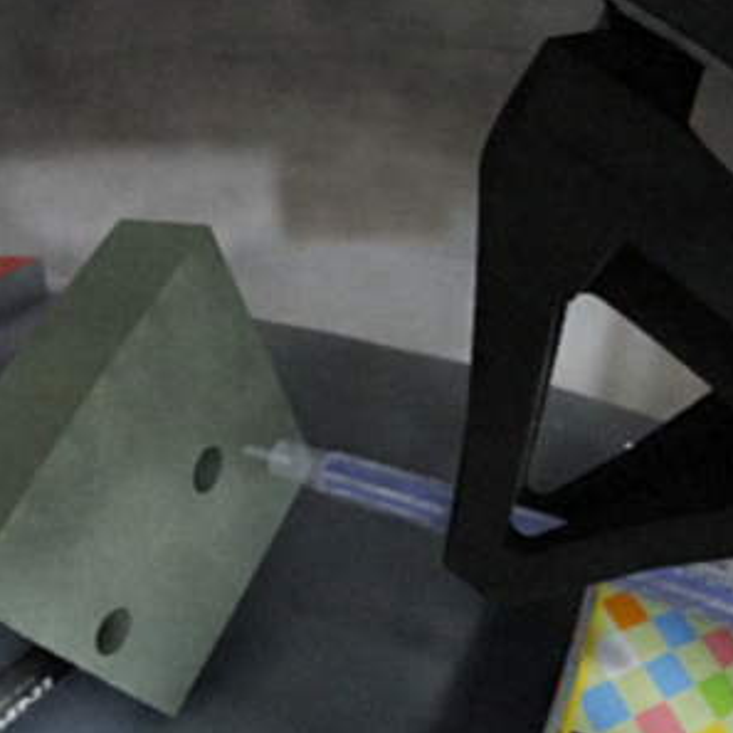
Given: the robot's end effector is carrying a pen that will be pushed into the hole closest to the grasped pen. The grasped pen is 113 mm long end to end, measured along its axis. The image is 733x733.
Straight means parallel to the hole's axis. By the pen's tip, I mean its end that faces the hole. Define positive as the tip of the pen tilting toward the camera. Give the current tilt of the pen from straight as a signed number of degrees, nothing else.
2.7
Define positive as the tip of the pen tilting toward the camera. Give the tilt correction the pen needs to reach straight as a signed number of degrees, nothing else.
-2.7
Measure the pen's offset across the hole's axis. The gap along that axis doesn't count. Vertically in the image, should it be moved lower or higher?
Lower
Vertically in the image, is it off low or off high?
High
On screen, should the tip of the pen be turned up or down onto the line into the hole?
up
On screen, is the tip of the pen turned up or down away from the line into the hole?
down
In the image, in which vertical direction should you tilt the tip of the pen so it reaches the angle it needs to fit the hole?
Up
